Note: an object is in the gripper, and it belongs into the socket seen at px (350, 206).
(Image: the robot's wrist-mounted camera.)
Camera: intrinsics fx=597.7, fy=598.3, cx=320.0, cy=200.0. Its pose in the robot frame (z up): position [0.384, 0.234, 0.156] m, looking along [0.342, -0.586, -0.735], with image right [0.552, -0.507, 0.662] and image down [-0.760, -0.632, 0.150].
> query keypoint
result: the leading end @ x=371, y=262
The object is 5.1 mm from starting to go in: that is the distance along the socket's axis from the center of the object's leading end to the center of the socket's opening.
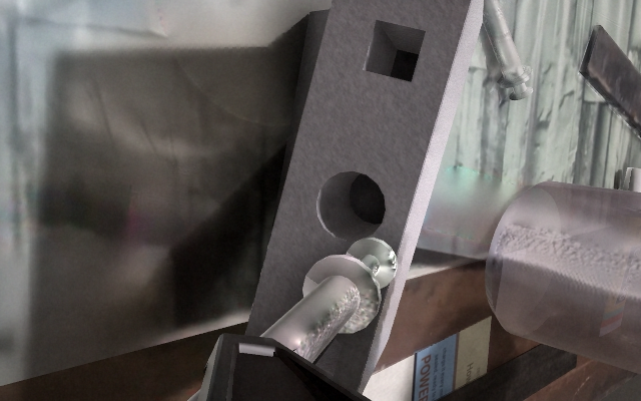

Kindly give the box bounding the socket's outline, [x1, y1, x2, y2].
[316, 171, 385, 241]
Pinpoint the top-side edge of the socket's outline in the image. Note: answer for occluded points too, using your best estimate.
x=350, y=170
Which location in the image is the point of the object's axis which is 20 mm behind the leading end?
x=337, y=298
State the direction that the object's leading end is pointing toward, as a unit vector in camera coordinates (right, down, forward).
[0.35, -0.19, 0.92]
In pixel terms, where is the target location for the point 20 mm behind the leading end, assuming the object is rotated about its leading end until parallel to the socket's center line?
x=350, y=284
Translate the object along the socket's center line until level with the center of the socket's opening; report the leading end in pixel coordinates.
x=376, y=258
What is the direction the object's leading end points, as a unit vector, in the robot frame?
[0.65, -0.60, -0.47]
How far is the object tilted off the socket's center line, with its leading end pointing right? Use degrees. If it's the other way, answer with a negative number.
6
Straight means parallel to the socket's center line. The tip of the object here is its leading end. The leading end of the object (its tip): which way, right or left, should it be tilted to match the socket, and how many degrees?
Left, 6°
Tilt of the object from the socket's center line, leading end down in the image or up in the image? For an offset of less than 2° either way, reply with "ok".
up
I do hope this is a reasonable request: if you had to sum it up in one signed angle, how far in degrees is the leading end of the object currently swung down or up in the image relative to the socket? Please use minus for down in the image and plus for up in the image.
+7°
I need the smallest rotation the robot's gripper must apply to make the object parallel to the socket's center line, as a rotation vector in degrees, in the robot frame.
[2, 7, -6]
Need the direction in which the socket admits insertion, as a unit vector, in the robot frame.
[0.52, -0.65, -0.55]
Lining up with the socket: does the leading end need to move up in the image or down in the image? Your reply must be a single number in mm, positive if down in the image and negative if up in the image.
-10.1
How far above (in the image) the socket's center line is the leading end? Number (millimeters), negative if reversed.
-10.1
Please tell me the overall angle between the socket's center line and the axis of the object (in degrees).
10
